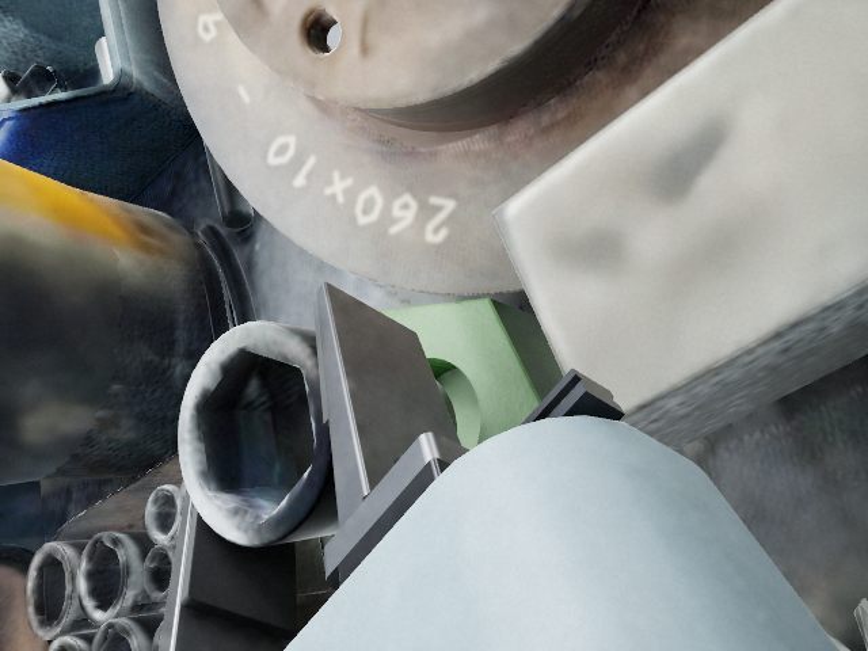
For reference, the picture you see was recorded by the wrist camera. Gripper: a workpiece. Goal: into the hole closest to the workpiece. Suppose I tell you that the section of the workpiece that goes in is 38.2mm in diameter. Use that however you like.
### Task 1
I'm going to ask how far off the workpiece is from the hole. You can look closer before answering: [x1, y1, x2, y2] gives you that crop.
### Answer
[140, 110, 640, 610]
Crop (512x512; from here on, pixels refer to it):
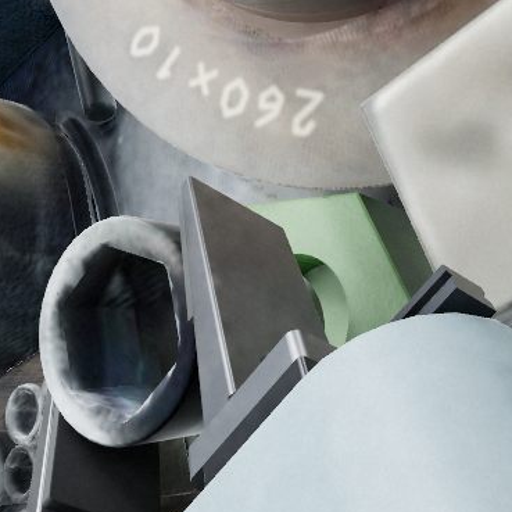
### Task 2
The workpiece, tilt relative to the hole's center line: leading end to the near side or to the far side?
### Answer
far side
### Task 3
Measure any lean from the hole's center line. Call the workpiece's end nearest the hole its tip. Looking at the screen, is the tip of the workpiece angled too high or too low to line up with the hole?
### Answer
Too high
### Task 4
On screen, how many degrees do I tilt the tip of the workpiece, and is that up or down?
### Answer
3.8°, down
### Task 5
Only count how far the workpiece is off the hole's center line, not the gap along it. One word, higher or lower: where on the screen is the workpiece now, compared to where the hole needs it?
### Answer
lower
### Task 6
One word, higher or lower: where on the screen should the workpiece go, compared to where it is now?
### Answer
higher
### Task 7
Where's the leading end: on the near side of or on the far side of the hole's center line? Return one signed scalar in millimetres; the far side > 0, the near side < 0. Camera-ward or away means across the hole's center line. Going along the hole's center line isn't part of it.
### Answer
-6
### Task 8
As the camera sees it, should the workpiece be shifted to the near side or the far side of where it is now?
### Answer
the far side
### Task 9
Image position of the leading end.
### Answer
(271, 328)
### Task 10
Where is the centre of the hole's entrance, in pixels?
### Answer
(292, 319)
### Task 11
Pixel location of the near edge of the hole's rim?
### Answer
(348, 326)
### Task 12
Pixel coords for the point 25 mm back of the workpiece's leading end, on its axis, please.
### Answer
(218, 328)
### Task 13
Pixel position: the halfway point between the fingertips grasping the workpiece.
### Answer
(165, 297)
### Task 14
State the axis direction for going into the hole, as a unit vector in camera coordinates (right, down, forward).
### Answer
[0.59, 0.18, 0.79]
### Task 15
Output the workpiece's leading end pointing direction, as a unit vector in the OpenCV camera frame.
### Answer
[0.55, 0.11, 0.83]
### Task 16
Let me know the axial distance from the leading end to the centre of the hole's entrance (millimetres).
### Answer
17
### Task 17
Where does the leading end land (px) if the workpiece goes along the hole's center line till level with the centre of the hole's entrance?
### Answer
(305, 332)
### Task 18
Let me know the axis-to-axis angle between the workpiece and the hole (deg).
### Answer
5.0
